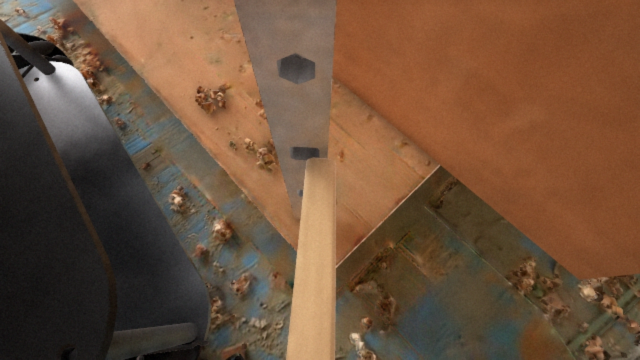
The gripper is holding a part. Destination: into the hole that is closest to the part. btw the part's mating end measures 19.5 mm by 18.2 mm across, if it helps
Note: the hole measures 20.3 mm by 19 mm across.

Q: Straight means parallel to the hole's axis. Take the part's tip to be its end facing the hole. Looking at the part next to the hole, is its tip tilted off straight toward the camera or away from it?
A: Its tip is tilted off away from the camera.
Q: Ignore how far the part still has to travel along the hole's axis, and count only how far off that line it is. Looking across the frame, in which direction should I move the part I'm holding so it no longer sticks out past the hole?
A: To the left.
